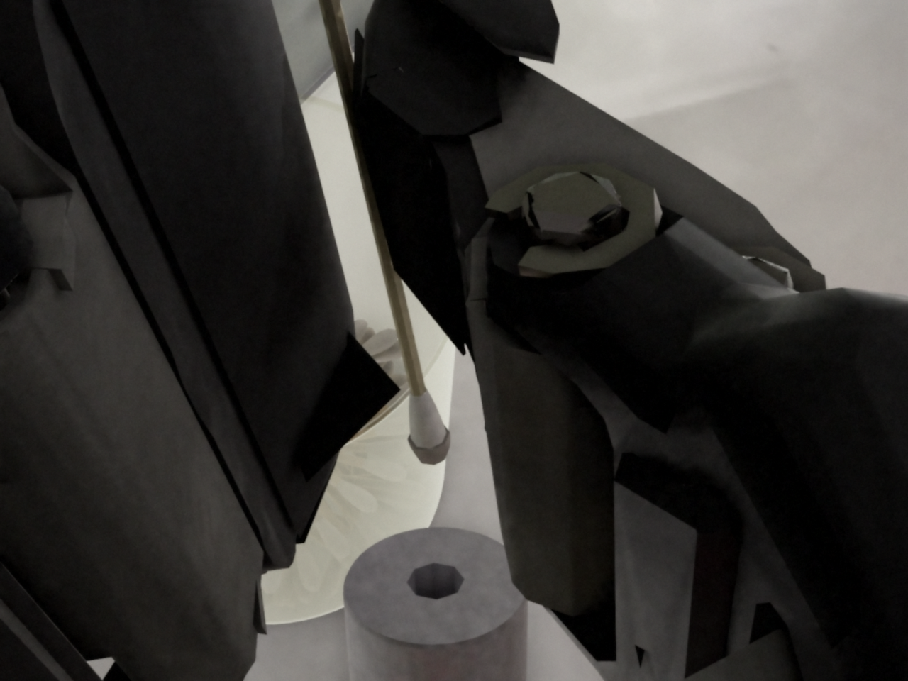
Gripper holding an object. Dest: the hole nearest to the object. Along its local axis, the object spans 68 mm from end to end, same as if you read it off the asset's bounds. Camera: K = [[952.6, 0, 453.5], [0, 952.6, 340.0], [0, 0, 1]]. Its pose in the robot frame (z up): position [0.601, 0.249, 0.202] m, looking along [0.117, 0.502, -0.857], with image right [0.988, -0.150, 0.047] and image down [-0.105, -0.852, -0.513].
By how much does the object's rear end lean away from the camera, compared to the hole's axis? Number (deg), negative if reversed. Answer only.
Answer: -15
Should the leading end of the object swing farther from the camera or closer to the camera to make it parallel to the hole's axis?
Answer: closer
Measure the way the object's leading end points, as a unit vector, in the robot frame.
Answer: [0.13, -0.35, -0.93]
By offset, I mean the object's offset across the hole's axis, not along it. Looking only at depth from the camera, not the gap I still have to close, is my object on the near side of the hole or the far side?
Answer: It's on the near side.
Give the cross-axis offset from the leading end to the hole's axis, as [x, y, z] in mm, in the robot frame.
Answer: [0.2, 3.4, -2.4]
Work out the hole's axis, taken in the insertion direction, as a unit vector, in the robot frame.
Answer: [-0.03, -0.57, -0.82]
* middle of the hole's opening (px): (435, 580)
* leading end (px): (434, 459)
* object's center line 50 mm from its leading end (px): (359, 132)
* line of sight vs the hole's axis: 52°
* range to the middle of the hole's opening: 14.9 cm
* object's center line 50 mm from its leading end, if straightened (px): (422, 87)
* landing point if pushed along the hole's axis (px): (438, 598)
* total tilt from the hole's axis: 17°
